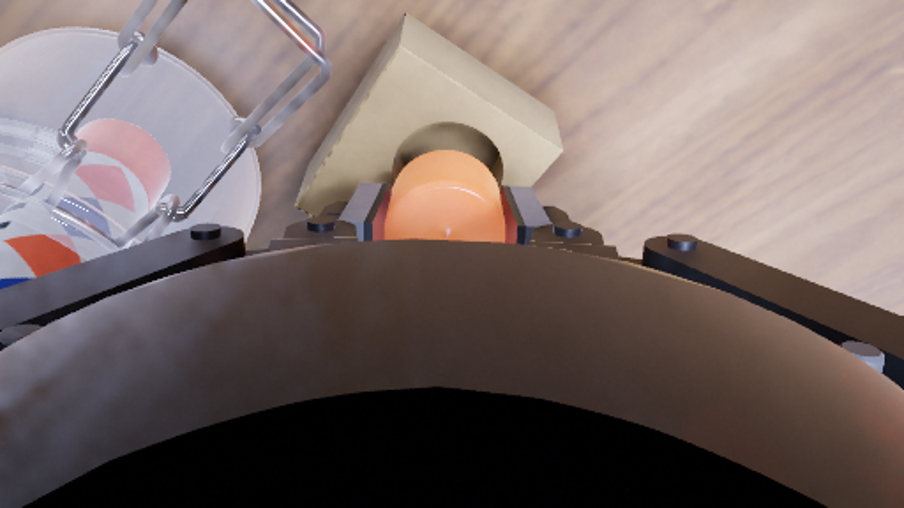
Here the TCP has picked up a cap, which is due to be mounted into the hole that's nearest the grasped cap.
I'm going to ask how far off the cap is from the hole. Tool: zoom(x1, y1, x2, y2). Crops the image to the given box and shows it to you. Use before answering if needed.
zoom(310, 60, 580, 330)
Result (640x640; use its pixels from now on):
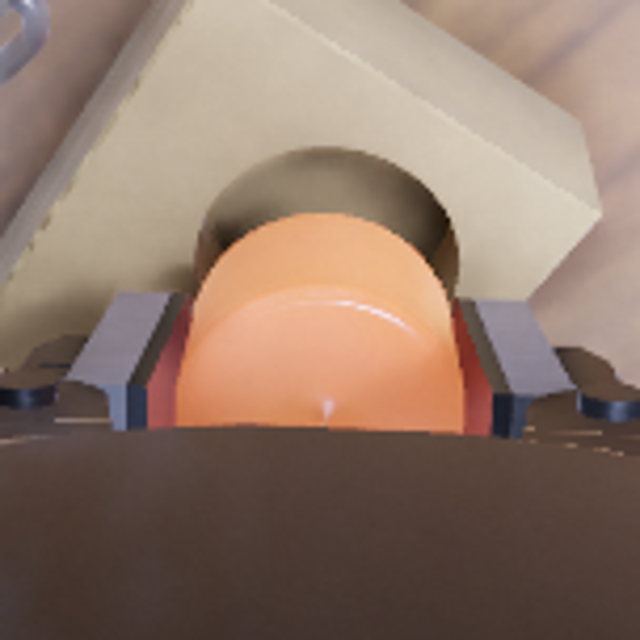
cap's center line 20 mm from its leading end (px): [320, 409]
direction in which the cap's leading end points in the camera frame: [0.00, -0.39, 0.92]
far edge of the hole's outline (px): [323, 374]
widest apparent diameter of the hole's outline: 265 px
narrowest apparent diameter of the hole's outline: 226 px
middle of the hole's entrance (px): [327, 266]
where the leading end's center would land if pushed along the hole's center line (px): [323, 296]
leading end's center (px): [321, 340]

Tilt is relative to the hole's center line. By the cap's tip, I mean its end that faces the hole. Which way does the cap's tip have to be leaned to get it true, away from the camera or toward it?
Toward

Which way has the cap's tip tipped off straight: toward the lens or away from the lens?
Away from the lens, by 15°.

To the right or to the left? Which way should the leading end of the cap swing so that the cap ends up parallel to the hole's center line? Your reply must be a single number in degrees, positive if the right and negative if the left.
0

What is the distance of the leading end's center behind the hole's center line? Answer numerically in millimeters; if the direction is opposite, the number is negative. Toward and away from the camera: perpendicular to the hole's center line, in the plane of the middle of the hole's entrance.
3.8

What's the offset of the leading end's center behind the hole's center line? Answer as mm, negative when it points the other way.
3.8
